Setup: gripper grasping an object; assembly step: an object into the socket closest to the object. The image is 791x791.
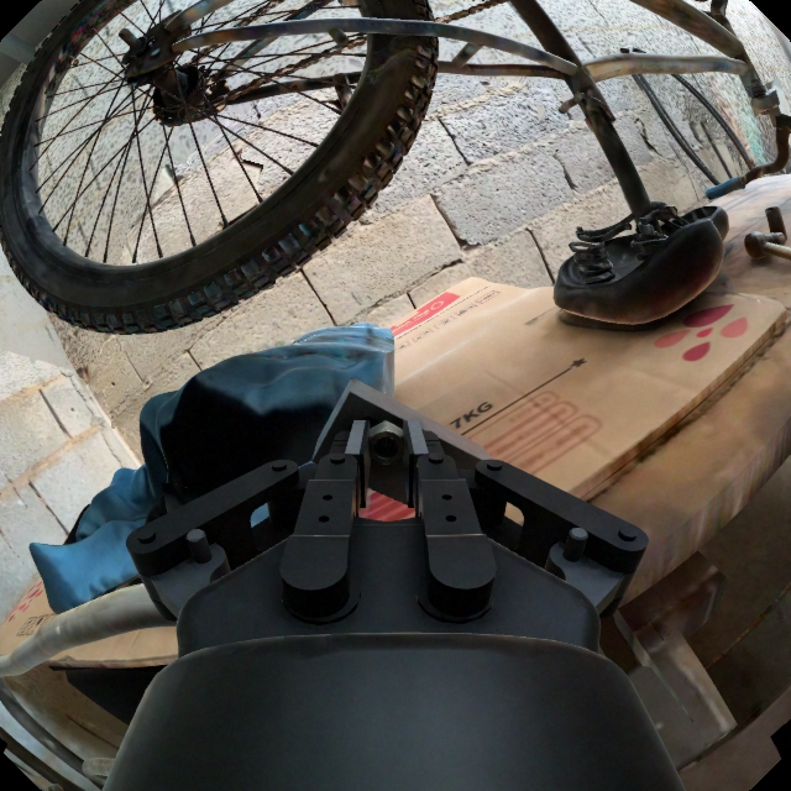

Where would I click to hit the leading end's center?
(385, 437)
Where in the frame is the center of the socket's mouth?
(367, 436)
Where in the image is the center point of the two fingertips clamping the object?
(386, 447)
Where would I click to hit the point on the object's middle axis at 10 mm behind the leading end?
(385, 446)
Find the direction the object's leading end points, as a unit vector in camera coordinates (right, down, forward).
[-0.03, -0.26, 0.96]
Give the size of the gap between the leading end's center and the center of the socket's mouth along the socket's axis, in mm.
3.1 mm
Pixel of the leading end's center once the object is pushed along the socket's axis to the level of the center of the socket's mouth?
(385, 435)
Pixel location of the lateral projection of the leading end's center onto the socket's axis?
(367, 438)
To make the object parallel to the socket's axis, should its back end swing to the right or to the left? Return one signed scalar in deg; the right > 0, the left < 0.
3
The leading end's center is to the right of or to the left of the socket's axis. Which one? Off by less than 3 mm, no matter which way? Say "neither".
Right
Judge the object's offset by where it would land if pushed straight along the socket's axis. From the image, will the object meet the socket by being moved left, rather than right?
Yes
